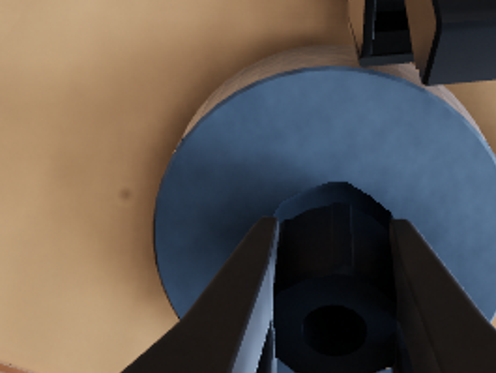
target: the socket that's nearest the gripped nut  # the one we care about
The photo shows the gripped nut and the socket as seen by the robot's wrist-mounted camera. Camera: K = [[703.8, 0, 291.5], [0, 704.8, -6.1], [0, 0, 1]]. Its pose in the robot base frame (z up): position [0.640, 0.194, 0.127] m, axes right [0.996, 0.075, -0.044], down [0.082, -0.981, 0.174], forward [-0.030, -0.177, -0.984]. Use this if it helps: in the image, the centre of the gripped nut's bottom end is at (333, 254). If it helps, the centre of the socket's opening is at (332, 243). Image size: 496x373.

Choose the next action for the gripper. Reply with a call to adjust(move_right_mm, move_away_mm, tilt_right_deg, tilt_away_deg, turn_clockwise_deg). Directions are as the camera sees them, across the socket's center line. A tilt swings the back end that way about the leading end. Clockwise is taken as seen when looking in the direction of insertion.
adjust(-0.1, 1.9, 1, -10, 0)
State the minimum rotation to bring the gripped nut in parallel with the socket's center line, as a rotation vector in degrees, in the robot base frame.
[-10, 0, 0]
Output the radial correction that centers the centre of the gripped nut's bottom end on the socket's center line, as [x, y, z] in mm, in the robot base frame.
[0.1, -1.9, 0.0]
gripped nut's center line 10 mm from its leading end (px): (334, 300)
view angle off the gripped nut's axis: 40 degrees
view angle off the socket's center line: 30 degrees
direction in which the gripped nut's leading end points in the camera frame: [0.05, -0.34, 0.94]
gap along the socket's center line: 7 mm
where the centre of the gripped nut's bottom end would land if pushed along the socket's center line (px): (333, 233)
